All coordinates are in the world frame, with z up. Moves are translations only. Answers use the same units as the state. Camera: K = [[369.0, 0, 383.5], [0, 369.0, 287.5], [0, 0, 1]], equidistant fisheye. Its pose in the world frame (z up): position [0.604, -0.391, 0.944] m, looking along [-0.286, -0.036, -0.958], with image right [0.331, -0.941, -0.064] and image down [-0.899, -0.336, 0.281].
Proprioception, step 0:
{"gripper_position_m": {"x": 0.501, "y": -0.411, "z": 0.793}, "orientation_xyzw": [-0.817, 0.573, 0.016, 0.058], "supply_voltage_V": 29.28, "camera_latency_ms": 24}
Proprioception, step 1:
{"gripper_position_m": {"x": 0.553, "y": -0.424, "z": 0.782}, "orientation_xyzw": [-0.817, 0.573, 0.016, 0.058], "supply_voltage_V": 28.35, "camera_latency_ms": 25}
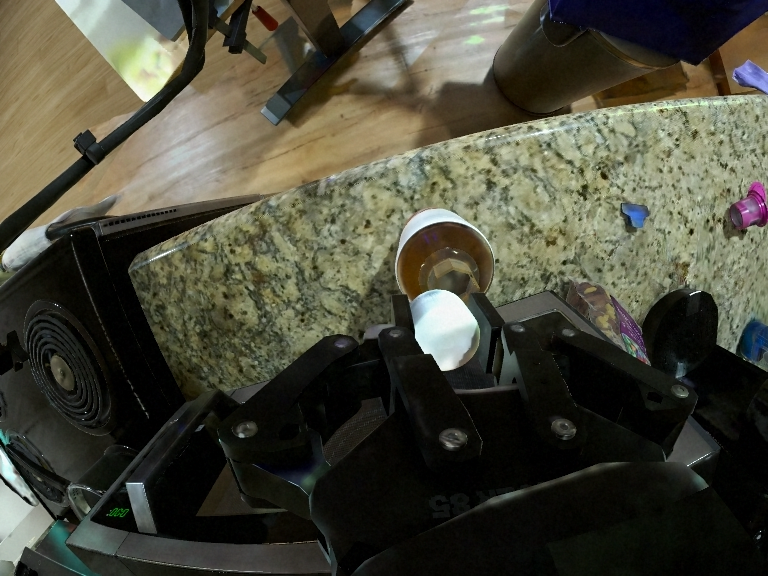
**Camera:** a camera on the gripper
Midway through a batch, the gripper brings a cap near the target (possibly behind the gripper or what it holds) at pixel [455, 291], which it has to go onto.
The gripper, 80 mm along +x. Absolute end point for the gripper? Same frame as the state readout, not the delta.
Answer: {"x": 0.633, "y": -0.424, "z": 0.782}
